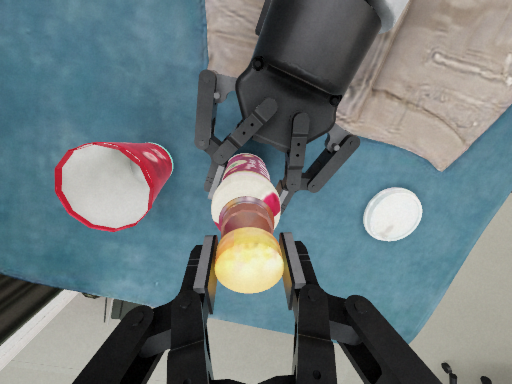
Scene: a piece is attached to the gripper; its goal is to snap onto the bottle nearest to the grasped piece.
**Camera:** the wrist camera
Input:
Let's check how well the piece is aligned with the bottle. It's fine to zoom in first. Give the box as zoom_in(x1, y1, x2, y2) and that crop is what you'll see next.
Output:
zoom_in(200, 170, 330, 300)
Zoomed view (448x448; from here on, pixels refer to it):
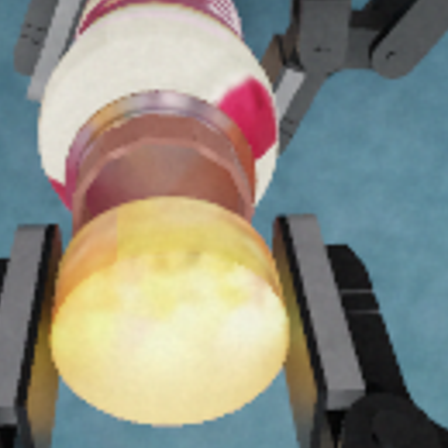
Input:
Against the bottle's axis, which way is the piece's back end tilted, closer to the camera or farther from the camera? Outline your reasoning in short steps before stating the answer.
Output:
Leading end at (166, 280)
10 mm back along its center line: (167, 320)
If it were straight, that would be at (168, 313)
The difference has a component of 7.3 px farther from the camera
At about 5.16 px/mm, that's 7.3 / 5.16 = 1.4 mm
Its back end leans asin(1.4 / 10) = 8° that way, so its leading end points closer to the camera
So: farther
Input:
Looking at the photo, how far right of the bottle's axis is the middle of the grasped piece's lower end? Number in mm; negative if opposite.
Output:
0.1
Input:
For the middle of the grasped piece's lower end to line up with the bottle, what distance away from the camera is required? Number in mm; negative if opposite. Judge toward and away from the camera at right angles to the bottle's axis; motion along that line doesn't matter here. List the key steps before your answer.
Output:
Leading end at (166, 280), bottle at (162, 221)
Gap along the axis ≈ 4.4 mm
Pushed straight on, it lands at (165, 267)
Its miss has a component of 45.7 px farther from the camera
Scale that way ≈ 4.87 px/mm
Offset = 45.7 / 4.87 = 9.4 mm
So: -9.4
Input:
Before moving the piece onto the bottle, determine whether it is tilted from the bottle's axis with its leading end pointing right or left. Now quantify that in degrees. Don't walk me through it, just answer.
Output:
1° right
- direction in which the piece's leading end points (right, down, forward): [-0.05, -0.43, 0.90]
